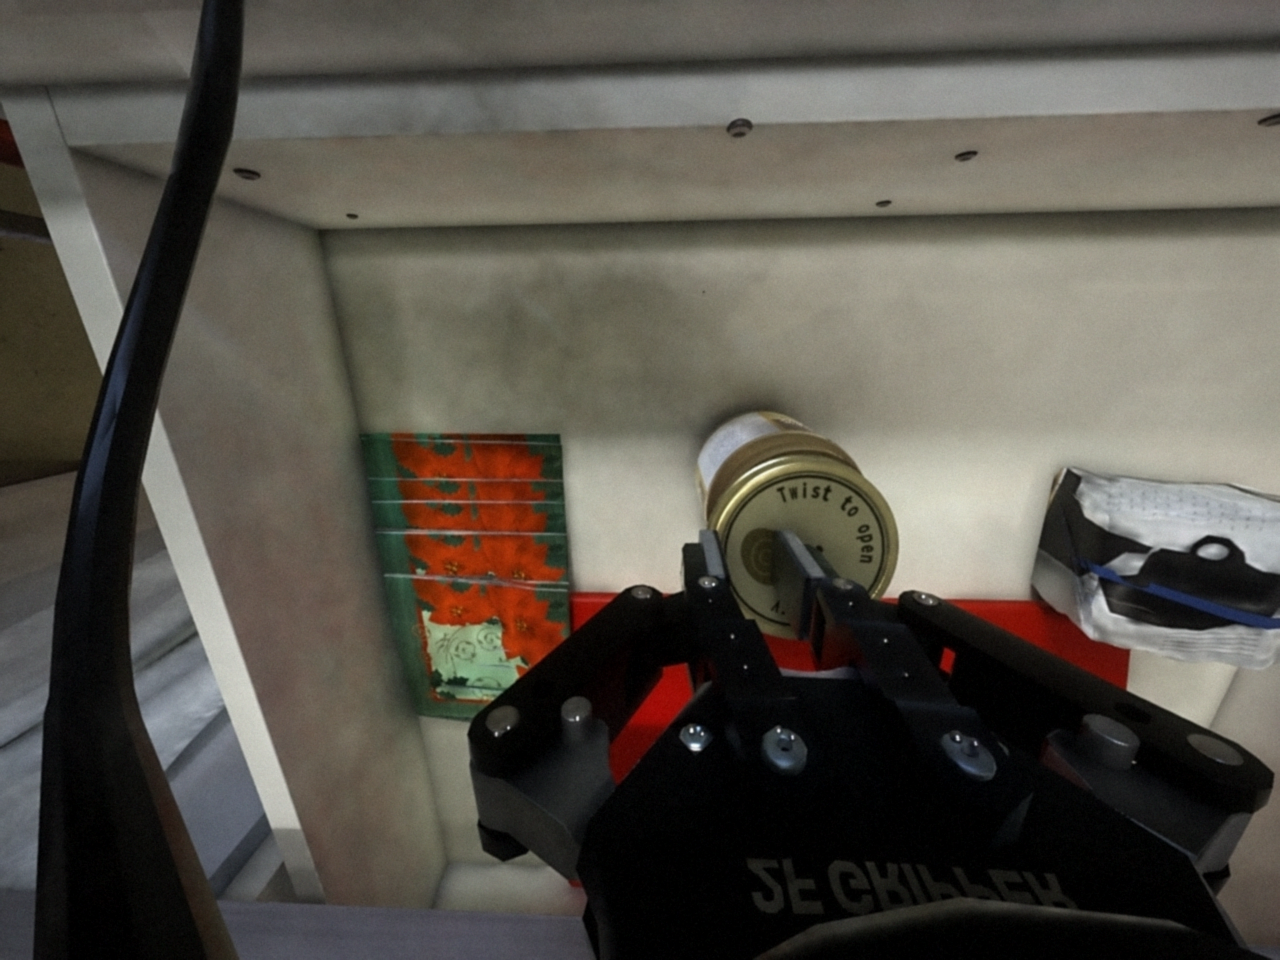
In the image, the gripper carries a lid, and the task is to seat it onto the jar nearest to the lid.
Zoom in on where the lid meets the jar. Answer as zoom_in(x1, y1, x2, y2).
zoom_in(630, 380, 920, 670)
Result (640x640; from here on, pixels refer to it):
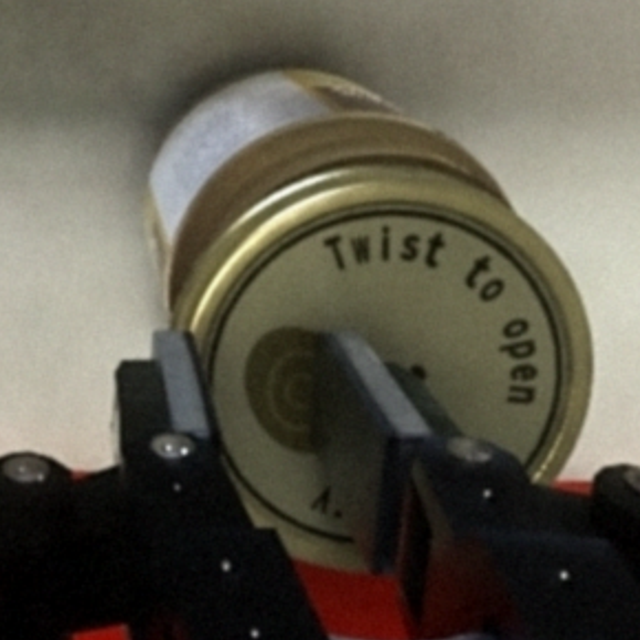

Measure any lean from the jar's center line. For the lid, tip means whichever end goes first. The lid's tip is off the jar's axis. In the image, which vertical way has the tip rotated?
Down

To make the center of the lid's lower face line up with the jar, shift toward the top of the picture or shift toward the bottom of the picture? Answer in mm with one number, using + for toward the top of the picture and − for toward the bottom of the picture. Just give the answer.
3.0

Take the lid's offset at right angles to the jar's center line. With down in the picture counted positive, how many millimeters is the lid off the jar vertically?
3.0 mm

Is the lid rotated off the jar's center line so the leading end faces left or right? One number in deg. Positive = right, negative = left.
-1
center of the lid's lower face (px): (367, 366)
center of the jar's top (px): (368, 321)
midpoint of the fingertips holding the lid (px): (247, 386)

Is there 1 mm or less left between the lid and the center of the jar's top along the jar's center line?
no
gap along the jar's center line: 13.5 mm
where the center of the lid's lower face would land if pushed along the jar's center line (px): (346, 335)
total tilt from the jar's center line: 8 degrees
